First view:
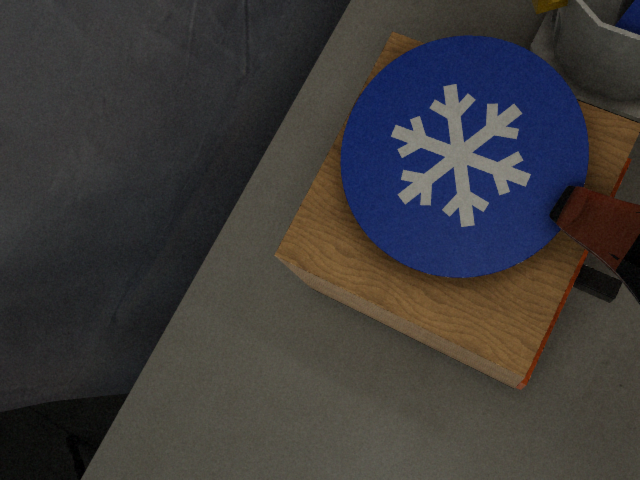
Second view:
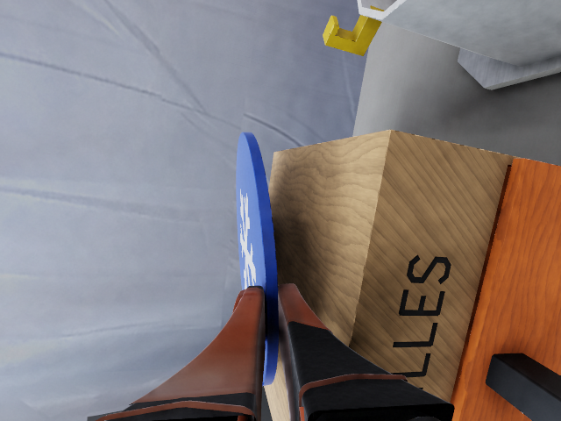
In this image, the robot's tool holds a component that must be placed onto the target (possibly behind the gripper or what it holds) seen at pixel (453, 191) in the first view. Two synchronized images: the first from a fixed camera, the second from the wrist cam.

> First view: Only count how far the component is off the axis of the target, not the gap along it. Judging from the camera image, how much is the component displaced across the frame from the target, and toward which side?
5.0 mm toward the right
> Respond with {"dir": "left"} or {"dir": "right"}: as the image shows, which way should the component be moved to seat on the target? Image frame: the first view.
{"dir": "left"}
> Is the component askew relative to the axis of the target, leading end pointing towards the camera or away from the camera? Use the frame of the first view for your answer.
Away
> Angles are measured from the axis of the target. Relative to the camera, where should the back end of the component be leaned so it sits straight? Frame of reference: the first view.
Away from the camera
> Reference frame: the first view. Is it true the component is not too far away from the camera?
No
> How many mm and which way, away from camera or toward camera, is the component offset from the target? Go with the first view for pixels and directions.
15.1 mm away from the camera.
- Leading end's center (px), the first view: (459, 156)
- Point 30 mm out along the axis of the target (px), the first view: (452, 176)
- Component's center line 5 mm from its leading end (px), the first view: (458, 154)
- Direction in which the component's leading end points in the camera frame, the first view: [0.29, 0.09, 0.95]
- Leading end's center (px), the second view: (253, 251)
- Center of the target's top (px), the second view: (284, 277)
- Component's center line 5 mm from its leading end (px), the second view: (246, 252)
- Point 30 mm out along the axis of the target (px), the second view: (239, 275)
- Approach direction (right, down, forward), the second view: [0.96, 0.11, 0.26]
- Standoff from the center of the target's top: 22.4 mm
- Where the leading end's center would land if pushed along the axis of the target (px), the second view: (286, 253)
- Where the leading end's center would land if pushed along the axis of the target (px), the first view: (460, 168)
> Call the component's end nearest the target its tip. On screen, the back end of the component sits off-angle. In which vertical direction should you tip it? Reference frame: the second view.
Up
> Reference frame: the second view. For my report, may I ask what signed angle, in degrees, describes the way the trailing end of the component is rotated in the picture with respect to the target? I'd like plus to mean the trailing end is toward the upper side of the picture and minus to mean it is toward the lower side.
-9°
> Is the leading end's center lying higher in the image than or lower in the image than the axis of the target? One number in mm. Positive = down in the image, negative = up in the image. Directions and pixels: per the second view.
-15.8
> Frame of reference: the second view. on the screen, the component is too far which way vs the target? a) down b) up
b
